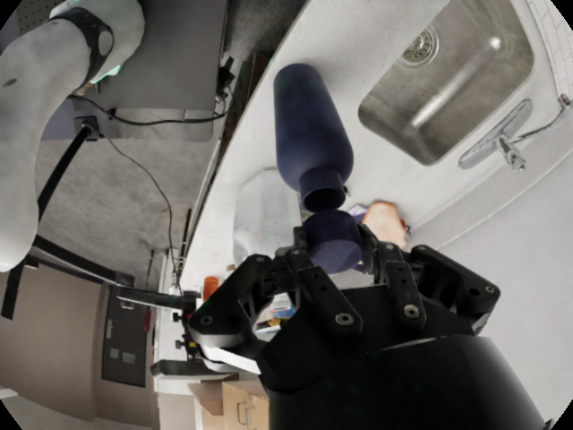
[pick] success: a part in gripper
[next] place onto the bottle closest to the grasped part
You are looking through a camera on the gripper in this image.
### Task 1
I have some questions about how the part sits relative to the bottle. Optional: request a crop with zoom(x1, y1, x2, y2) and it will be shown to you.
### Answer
zoom(270, 150, 400, 280)
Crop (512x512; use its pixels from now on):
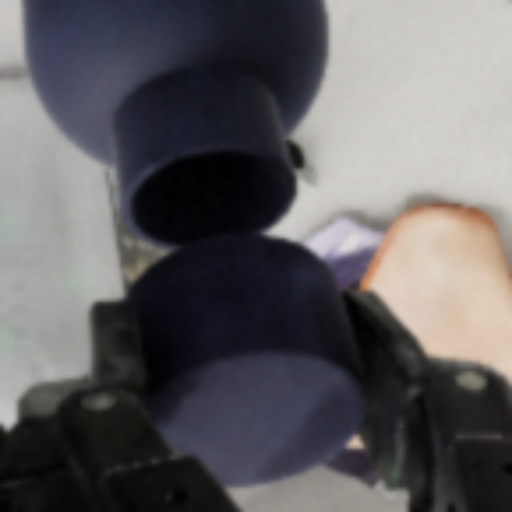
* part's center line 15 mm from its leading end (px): (241, 373)
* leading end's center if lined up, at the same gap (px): (228, 307)
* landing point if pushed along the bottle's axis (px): (211, 206)
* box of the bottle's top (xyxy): [121, 143, 296, 252]

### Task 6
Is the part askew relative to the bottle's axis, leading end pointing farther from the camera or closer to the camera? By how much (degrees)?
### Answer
12 degrees farther
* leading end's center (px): (230, 311)
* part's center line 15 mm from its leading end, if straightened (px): (242, 381)
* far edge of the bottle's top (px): (218, 250)
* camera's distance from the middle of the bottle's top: 18.9 cm
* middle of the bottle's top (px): (209, 202)
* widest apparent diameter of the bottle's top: 178 px
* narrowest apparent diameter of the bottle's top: 104 px
